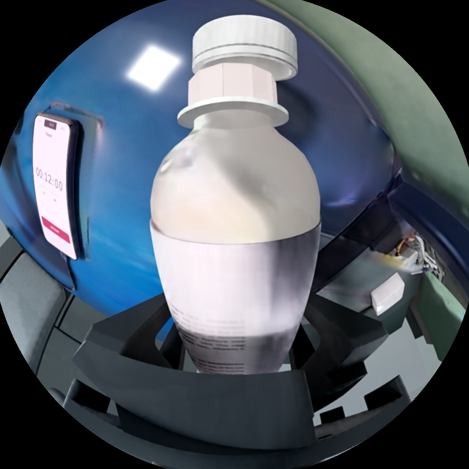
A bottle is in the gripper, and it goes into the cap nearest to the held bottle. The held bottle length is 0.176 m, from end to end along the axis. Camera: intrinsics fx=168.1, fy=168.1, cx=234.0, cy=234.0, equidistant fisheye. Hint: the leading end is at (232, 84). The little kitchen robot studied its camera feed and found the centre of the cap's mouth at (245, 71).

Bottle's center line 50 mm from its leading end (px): (235, 205)
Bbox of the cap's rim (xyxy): [199, 55, 291, 81]
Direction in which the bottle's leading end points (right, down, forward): [-0.02, -0.92, -0.39]
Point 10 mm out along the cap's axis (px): (245, 93)
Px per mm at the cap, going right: 2.7
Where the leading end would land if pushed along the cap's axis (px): (232, 72)
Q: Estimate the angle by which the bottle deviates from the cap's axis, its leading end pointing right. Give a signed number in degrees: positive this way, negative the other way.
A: -2
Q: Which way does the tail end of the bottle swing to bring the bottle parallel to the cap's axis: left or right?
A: Left
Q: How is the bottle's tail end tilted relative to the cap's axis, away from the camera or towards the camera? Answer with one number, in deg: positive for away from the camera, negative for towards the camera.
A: -15
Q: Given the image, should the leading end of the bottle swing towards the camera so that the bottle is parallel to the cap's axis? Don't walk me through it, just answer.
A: Yes
